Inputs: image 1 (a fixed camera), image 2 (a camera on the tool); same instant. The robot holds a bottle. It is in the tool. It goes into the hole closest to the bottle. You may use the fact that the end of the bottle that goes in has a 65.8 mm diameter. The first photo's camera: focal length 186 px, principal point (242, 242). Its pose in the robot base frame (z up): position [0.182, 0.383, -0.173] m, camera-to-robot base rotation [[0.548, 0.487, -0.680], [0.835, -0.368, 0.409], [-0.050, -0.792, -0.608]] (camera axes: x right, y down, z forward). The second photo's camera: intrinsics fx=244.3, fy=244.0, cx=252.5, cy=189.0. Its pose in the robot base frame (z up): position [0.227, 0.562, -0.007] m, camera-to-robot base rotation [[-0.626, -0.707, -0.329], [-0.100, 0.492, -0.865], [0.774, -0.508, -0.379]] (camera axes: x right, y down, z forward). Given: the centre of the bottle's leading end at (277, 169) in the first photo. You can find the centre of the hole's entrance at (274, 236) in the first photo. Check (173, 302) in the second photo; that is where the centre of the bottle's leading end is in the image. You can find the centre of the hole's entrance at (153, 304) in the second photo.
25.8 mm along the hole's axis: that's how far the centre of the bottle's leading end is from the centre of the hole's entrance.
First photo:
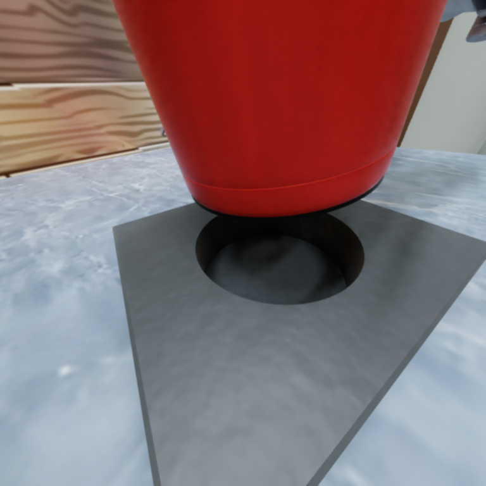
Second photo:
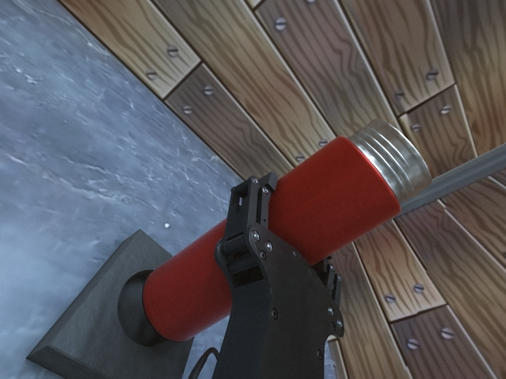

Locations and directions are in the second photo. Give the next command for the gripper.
Swing the bottle's back end 5° toward the bottom of the picture and 7° toward the viewer, pivoting on its leading end. Move the bottle 6.1 mm toward the top of the picture. Then guide it straight in.
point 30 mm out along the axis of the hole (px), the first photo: (279, 161)
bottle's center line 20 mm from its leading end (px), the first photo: (274, 102)
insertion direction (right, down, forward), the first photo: [0.05, 0.79, 0.61]
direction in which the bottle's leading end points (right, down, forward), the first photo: [0.17, 0.73, 0.66]
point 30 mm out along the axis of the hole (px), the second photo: (174, 293)
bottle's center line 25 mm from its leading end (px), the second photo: (193, 288)
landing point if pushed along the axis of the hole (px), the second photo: (155, 311)
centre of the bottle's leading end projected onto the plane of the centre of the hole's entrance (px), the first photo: (274, 228)
